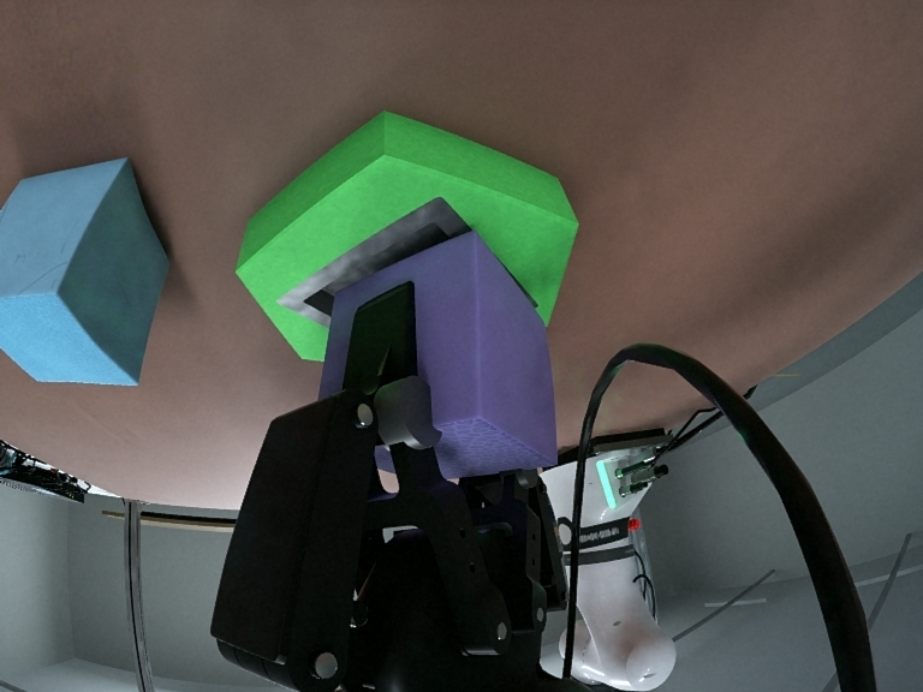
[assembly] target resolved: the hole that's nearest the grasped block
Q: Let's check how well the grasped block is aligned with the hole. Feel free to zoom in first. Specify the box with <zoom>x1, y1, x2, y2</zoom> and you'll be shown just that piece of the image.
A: <zoom>240, 50, 740, 550</zoom>
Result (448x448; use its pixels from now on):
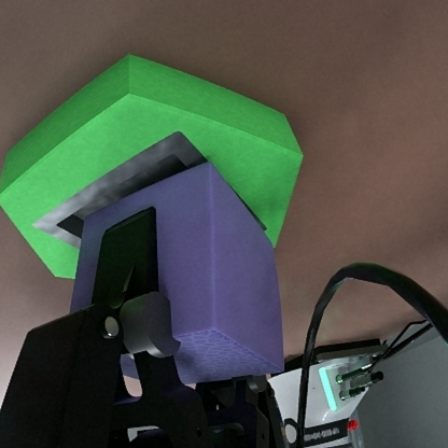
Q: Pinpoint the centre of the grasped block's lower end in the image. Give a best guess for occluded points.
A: [183, 229]
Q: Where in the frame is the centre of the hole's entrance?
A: [155, 225]
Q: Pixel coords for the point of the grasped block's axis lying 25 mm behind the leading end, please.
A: [182, 281]
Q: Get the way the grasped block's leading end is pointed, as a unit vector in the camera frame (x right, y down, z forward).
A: [0.00, -0.87, 0.50]
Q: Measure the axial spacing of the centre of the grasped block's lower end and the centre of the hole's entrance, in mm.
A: 6.1
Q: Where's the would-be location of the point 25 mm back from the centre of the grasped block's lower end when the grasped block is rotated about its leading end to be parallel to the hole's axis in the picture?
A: [190, 281]
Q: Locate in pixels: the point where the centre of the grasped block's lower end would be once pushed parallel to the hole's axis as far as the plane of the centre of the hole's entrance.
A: [181, 218]
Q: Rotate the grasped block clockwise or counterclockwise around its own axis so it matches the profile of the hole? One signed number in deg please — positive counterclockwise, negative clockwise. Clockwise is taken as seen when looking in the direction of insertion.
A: 1
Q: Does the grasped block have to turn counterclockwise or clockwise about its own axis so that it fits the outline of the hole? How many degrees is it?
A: 1° counterclockwise
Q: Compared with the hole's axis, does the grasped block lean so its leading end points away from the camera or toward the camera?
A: away
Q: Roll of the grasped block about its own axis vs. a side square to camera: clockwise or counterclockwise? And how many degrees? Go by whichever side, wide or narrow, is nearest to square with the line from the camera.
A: 33° counterclockwise
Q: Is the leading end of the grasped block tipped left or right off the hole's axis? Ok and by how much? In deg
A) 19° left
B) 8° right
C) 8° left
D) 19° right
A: B
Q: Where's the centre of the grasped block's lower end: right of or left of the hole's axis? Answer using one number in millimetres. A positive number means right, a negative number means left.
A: 12.0
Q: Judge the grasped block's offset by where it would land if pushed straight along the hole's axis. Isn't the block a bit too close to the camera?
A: Yes
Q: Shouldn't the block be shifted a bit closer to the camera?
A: No
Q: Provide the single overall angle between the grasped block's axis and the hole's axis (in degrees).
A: 8
